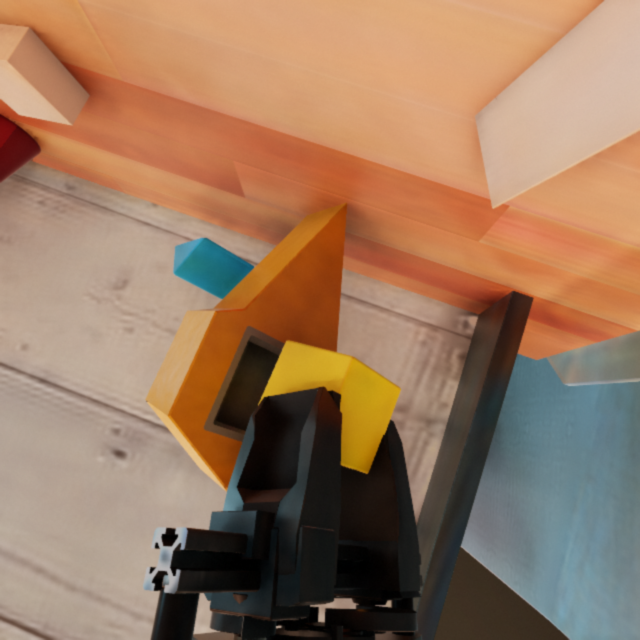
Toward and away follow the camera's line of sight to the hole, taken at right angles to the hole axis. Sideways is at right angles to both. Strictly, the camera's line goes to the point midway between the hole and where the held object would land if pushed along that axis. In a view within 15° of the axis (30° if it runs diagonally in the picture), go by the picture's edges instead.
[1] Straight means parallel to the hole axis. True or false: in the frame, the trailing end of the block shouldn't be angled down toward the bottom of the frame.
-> True

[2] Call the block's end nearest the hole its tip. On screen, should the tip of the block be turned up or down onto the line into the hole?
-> down

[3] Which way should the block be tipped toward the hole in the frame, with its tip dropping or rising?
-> dropping

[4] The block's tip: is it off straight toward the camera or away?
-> Toward, by 11.9°.

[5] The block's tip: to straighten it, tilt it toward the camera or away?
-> Away, by 11.9°.

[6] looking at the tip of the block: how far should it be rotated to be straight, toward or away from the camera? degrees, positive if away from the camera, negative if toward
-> +11.9°

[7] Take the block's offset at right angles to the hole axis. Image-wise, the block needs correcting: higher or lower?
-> Lower

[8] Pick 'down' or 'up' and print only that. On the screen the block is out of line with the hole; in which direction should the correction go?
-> down
